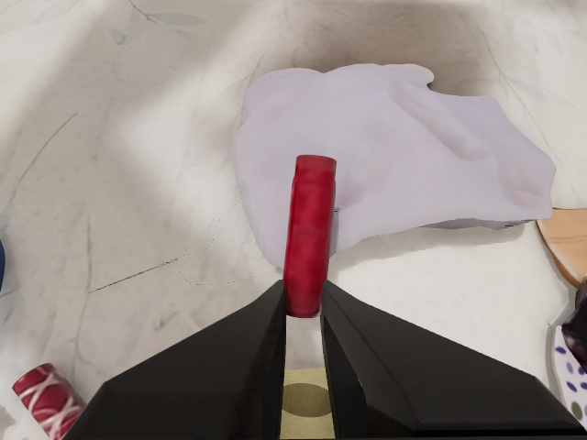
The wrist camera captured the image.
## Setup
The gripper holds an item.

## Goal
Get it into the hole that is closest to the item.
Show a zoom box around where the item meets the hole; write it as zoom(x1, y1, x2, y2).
zoom(90, 80, 450, 440)
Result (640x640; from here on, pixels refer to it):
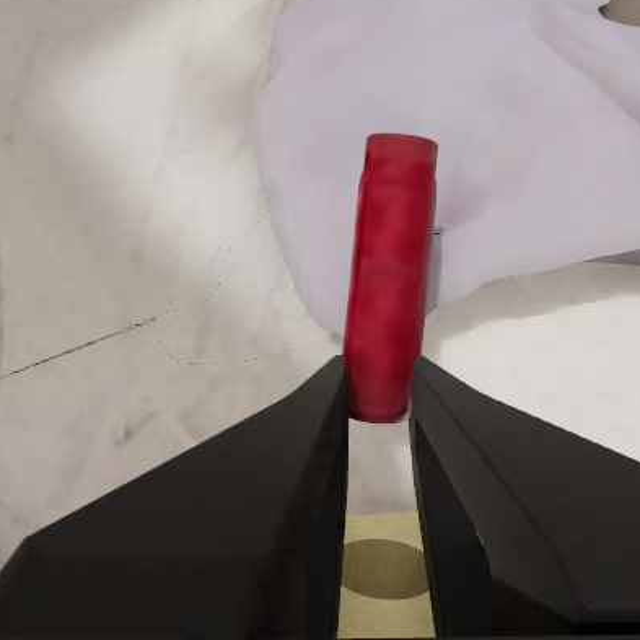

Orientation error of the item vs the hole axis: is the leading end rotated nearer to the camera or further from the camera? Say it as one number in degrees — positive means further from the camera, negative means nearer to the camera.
3

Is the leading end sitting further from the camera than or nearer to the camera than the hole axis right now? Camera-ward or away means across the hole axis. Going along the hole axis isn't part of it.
further

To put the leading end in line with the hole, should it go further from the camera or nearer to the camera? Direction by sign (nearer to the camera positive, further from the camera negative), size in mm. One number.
2

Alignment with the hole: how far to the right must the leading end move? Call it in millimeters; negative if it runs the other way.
5

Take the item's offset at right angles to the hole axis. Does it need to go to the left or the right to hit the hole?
right
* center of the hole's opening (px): (384, 566)
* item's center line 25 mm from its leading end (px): (387, 294)
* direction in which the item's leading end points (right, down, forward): [-0.10, 1.00, 0.02]
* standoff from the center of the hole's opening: 30 mm
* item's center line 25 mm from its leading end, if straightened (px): (387, 293)
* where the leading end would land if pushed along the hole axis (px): (360, 557)
